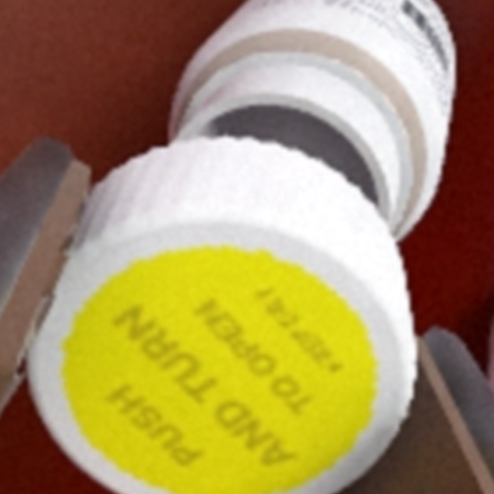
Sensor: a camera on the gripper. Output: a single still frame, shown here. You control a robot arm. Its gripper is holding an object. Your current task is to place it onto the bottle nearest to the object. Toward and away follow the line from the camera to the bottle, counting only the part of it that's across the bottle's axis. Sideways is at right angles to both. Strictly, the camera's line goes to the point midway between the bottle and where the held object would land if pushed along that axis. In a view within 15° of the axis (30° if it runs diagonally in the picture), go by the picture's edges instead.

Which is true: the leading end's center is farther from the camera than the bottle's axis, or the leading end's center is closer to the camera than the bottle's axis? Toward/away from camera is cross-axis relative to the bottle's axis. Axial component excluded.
closer
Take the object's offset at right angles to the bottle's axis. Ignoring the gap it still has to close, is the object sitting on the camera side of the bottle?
Yes
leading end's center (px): (230, 298)
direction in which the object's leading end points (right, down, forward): [-0.01, -0.51, 0.86]
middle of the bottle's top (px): (273, 206)
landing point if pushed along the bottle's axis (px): (280, 196)
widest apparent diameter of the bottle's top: 238 px
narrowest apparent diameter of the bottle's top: 211 px
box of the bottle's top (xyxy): [160, 91, 390, 310]
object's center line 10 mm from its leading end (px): (223, 352)
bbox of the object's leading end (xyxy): [52, 137, 405, 435]
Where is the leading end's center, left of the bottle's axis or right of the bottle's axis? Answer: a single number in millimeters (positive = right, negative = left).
0.3
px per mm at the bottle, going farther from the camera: 6.8
